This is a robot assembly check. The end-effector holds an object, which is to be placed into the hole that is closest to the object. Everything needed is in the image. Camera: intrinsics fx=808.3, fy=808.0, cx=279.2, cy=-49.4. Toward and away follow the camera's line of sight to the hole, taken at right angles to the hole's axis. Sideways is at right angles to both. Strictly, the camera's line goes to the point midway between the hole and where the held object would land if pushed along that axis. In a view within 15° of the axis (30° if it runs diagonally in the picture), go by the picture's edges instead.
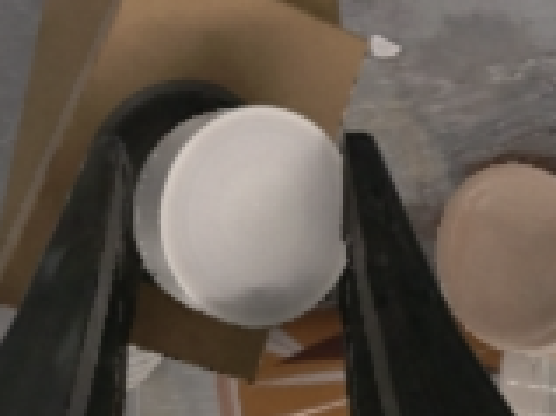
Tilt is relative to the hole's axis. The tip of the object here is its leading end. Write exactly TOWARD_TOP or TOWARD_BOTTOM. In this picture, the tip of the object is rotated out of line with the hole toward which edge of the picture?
TOWARD_BOTTOM
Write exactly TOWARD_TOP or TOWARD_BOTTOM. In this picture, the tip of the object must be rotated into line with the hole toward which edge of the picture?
TOWARD_TOP
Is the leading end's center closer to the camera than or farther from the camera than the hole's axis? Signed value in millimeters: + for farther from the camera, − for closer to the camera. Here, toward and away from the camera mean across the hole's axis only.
2
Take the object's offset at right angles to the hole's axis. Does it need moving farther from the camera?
No.
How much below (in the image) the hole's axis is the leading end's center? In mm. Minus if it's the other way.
1
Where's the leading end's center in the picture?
(227, 207)
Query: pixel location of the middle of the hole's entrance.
(183, 181)
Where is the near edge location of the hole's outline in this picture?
(104, 141)
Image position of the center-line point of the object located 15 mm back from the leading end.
(259, 211)
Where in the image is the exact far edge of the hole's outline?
(258, 218)
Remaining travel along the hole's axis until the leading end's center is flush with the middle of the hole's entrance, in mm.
23 mm
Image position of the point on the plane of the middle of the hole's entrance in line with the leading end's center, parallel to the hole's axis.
(190, 189)
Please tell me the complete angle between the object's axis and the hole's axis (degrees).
6 deg
